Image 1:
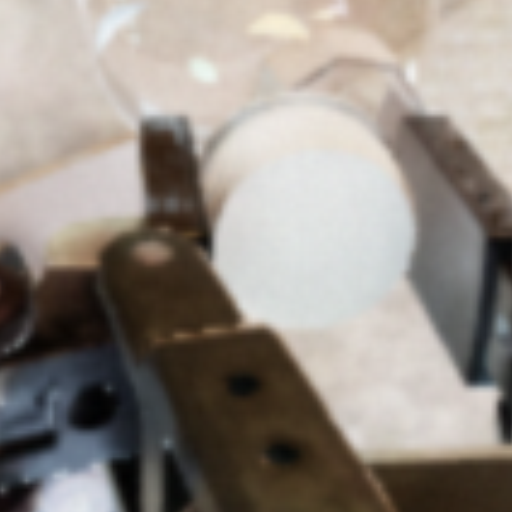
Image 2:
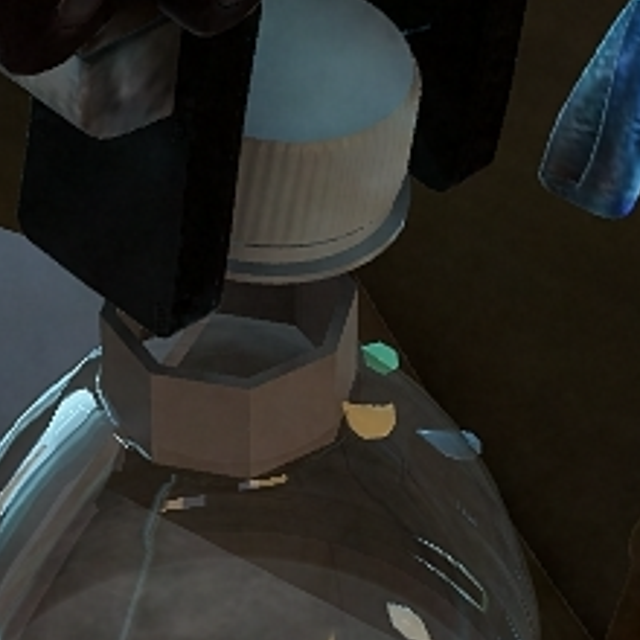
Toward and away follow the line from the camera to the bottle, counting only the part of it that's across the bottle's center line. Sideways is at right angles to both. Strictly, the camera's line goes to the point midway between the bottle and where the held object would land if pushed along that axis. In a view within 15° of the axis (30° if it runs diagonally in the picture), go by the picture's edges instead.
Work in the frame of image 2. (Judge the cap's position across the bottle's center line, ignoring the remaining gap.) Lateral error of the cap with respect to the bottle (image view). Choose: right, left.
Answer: Right

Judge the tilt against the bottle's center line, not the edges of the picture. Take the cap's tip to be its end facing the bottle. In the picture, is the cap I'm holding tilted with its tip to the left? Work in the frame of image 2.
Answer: Yes

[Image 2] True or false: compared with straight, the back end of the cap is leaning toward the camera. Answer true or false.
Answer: false

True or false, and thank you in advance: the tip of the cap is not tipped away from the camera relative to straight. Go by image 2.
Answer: True

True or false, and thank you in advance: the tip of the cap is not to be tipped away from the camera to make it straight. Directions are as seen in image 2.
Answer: False

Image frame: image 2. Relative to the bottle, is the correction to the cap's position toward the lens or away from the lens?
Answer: Toward the lens

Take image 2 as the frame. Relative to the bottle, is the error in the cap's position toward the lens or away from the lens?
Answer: Away from the lens

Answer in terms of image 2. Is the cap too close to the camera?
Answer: No.
